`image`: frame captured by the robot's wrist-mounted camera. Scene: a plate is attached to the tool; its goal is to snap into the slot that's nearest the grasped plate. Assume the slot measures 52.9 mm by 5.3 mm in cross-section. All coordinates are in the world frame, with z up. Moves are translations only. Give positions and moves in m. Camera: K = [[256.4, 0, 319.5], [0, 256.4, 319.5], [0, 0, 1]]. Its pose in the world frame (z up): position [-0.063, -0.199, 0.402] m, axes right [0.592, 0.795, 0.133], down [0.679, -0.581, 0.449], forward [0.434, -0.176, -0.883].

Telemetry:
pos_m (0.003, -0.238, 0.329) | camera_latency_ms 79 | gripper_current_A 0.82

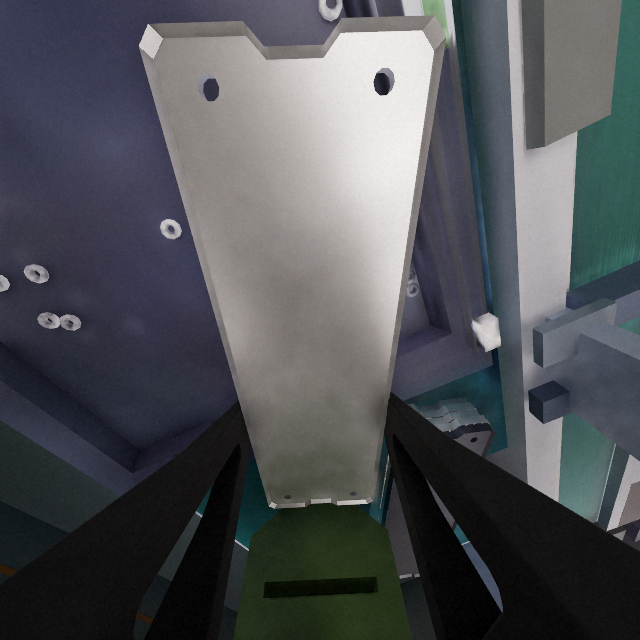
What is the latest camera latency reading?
79 ms
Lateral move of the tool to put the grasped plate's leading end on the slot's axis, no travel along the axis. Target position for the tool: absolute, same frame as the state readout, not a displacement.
(0.001, -0.241, 0.353)
